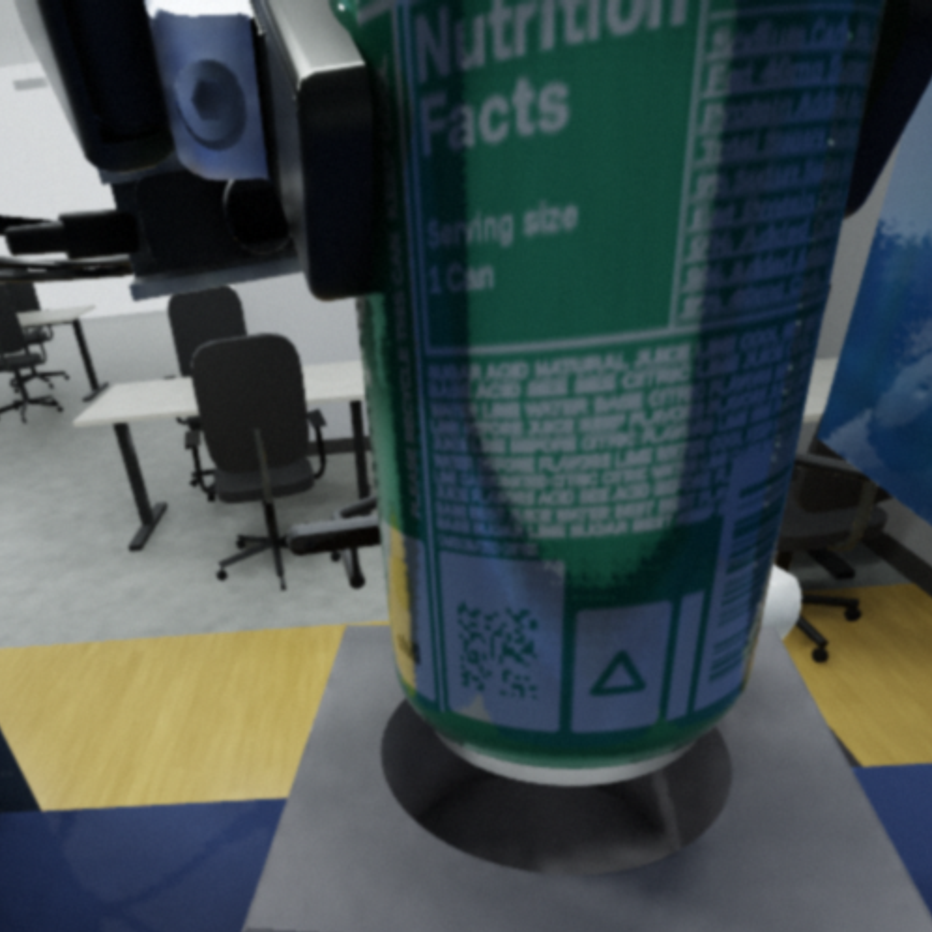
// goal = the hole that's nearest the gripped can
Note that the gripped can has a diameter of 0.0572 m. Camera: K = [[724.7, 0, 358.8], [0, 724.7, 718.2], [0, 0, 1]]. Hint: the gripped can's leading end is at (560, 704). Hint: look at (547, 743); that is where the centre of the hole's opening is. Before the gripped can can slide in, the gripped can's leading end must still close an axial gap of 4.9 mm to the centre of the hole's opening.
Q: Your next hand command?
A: Tilt the gripped can's top 3° to the right and 4° toward the viewer, pivoting on its lower end. Shift the gripped can 1.6 mm to the left and 5.3 mm toward the viewer. Then guide it straight in.
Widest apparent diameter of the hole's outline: 352 px
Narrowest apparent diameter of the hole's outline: 220 px
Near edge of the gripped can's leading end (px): (553, 788)
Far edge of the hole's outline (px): (556, 653)
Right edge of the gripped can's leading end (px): (705, 710)
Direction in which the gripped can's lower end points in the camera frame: [0.12, 0.83, 0.54]
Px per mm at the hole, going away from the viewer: 3.6
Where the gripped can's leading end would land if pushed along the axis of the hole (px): (558, 725)
